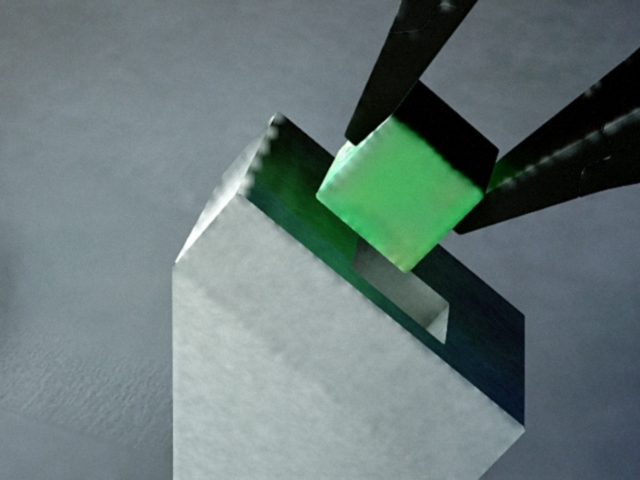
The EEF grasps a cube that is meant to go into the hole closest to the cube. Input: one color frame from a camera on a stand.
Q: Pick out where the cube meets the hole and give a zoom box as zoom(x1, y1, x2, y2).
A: zoom(230, 130, 550, 450)
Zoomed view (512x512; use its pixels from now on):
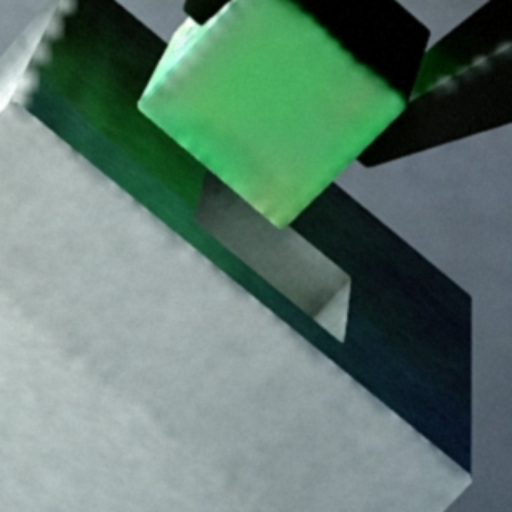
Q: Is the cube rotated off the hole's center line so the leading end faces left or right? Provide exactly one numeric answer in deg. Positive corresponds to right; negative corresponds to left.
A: -2
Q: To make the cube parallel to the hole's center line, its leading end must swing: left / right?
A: Right
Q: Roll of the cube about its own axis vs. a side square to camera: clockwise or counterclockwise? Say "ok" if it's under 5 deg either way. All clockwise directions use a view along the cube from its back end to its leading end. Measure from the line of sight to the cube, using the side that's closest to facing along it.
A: Counterclockwise
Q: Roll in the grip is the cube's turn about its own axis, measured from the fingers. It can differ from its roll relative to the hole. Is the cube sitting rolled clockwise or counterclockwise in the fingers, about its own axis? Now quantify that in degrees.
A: 0 deg
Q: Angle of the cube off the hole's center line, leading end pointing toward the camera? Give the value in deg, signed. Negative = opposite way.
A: -9
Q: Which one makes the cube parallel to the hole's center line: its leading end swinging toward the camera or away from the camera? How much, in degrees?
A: Toward, 9 deg
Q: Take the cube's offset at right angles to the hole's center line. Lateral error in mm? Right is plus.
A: -17 mm
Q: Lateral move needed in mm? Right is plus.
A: 17 mm
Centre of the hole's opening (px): (274, 249)
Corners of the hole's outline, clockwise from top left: (209, 159), (351, 277), (343, 344), (192, 220)
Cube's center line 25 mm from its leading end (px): (339, 14)
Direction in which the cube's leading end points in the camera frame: [-0.62, 0.64, 0.45]
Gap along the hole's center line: 9 mm
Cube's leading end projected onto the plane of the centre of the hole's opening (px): (184, 177)
